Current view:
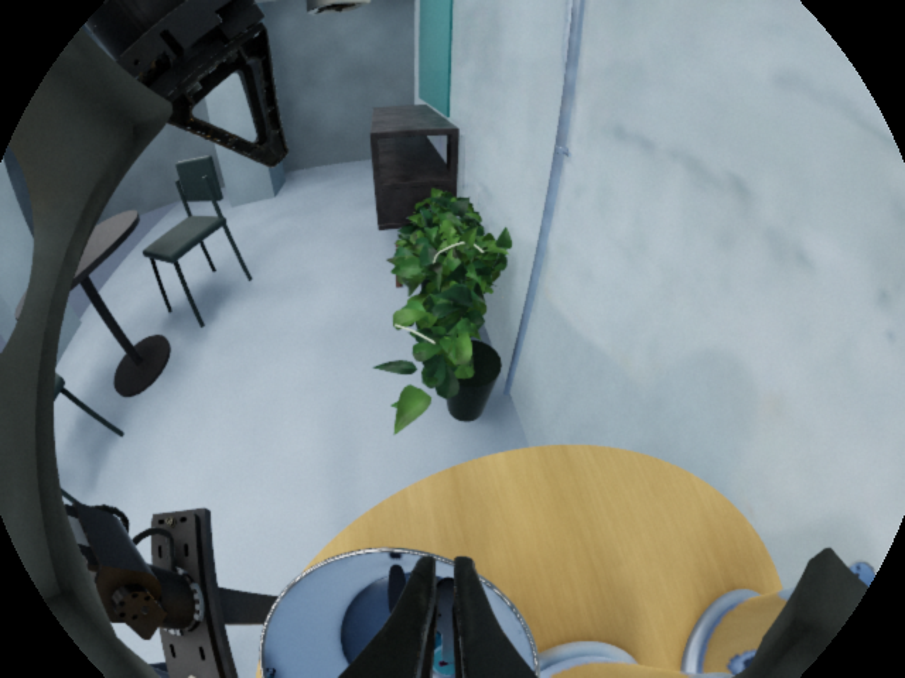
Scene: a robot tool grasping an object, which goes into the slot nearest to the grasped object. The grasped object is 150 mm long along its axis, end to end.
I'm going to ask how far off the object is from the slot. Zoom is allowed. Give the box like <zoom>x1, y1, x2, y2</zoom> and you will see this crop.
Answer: <zoom>400, 528, 550, 678</zoom>
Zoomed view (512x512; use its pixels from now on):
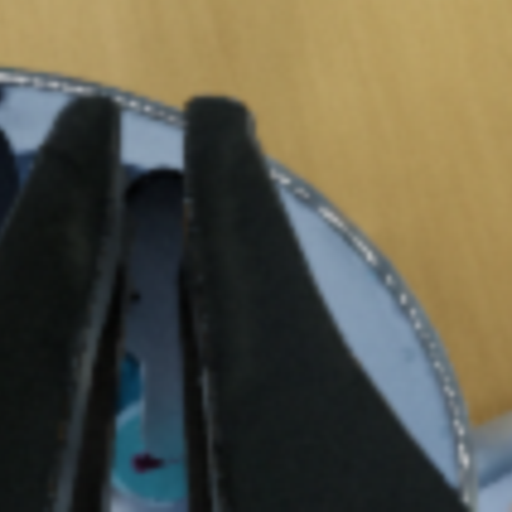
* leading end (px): (177, 452)
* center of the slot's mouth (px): (165, 454)
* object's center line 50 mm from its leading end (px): (175, 403)
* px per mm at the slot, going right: 5.3
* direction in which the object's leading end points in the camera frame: [0.00, 0.91, 0.42]
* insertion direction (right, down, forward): [-0.08, 0.87, 0.49]
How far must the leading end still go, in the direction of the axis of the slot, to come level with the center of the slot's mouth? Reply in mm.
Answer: Can't tell exactly from nearly end-on: about 0 to 6 mm. A side view would help.
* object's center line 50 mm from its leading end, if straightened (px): (204, 424)
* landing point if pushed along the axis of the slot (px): (176, 453)
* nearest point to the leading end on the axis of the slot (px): (165, 453)
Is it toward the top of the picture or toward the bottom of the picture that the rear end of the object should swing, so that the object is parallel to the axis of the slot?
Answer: down
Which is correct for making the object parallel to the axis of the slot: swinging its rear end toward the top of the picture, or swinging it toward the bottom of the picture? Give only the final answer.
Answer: down
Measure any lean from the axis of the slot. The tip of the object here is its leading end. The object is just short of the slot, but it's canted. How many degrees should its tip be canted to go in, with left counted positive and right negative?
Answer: +5°
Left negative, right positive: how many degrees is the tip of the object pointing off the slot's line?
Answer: 5°
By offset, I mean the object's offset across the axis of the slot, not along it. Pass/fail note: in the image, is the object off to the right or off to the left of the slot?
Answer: Off to the right
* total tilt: 7°
